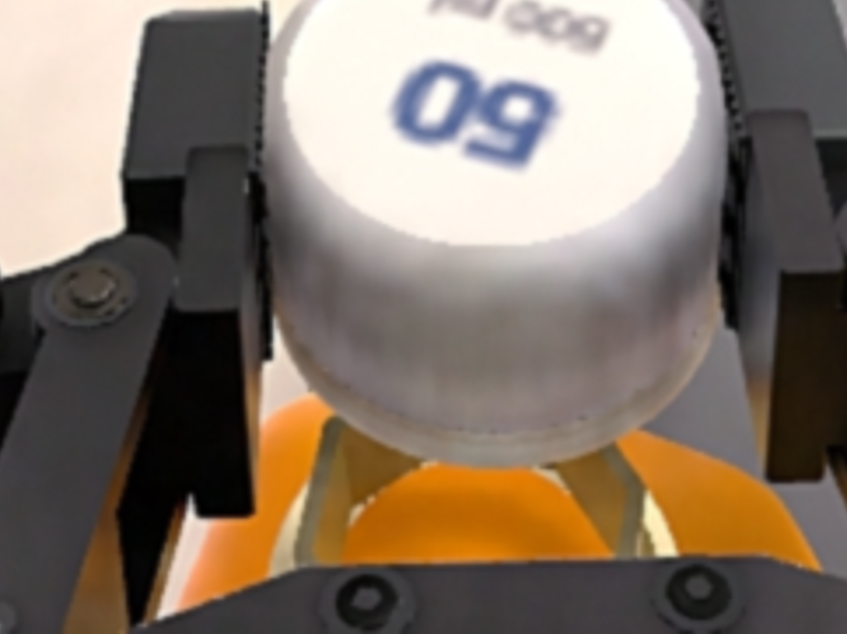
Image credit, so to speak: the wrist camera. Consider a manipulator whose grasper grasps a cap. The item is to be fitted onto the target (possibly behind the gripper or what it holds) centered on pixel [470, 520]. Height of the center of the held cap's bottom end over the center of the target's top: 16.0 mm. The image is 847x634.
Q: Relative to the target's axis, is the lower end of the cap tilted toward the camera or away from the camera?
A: Toward

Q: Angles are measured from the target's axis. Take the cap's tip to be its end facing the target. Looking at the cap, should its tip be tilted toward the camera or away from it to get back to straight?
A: away

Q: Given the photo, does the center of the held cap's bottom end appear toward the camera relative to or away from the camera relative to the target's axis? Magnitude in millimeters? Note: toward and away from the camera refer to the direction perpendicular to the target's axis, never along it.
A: 12.2 mm away

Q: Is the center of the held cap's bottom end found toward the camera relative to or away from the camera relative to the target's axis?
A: Away
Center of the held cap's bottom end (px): (494, 272)
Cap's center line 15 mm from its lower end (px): (491, 134)
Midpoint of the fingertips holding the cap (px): (485, 62)
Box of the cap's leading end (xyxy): [271, 99, 721, 471]
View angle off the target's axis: 19°
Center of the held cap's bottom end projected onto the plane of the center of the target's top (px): (497, 360)
